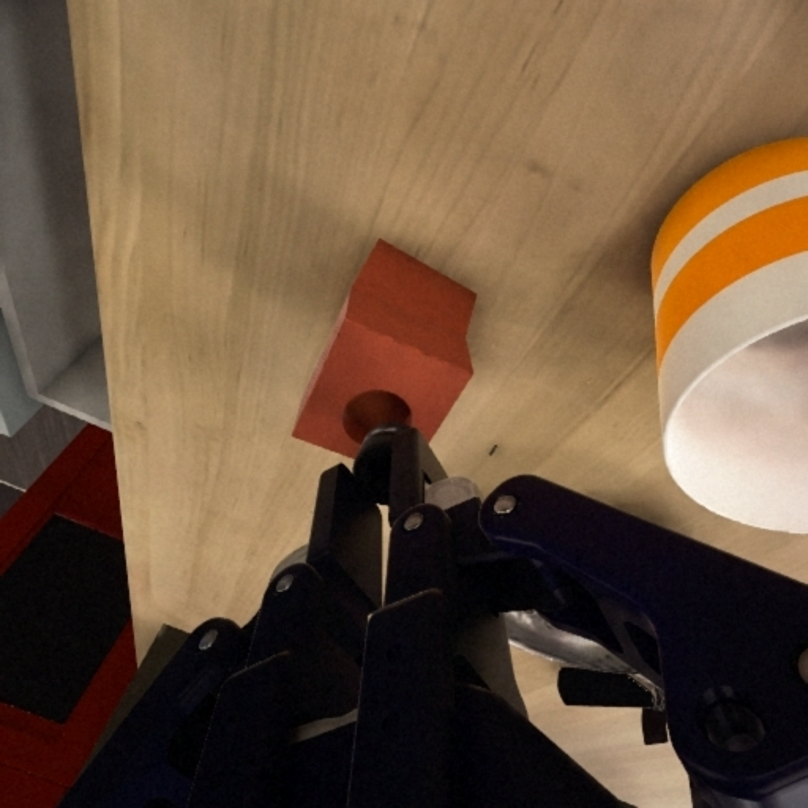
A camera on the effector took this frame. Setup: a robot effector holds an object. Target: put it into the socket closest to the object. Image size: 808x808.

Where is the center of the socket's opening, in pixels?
x=377, y=420

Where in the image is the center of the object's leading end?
x=393, y=452

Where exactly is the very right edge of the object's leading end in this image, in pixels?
x=426, y=455

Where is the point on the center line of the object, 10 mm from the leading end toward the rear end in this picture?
x=389, y=466

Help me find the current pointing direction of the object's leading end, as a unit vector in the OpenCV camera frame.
[0.09, -0.32, 0.94]

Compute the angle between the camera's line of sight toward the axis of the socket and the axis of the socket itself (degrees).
35

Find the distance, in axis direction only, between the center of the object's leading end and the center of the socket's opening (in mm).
13.8

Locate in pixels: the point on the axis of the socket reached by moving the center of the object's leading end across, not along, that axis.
x=375, y=446

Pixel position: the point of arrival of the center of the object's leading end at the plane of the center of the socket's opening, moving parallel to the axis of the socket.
x=394, y=426

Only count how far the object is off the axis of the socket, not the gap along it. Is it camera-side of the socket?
No.

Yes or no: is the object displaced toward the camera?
No

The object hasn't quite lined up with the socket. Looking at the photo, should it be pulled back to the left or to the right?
It should be pulled back to the left.

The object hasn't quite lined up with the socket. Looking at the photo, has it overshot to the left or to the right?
It has overshot to the right.

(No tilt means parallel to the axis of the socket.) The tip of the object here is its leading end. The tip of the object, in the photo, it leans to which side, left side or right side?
right

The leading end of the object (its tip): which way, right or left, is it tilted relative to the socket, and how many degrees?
Right, 6°

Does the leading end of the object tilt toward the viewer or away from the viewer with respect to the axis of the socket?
away

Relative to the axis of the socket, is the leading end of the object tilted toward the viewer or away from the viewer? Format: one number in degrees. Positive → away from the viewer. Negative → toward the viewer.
14

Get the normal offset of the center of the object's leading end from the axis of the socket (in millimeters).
6.0
